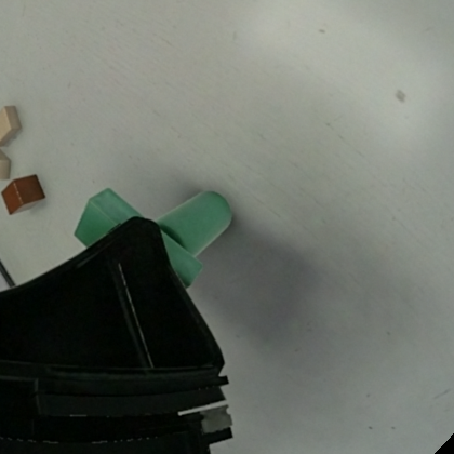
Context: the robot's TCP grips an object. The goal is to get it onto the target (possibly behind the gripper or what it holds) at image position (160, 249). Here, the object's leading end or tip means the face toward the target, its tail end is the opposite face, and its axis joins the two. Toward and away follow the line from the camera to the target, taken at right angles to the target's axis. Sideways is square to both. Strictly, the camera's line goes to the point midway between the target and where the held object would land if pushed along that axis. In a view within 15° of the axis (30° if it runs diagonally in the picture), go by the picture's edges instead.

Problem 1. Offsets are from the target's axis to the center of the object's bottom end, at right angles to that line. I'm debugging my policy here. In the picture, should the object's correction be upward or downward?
Downward

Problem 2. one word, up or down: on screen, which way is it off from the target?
up

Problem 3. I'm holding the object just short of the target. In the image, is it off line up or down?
up

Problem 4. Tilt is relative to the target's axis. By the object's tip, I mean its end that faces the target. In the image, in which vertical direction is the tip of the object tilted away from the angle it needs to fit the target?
Up

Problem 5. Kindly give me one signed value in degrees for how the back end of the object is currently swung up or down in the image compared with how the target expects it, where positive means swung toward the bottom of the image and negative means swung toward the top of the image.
+8°
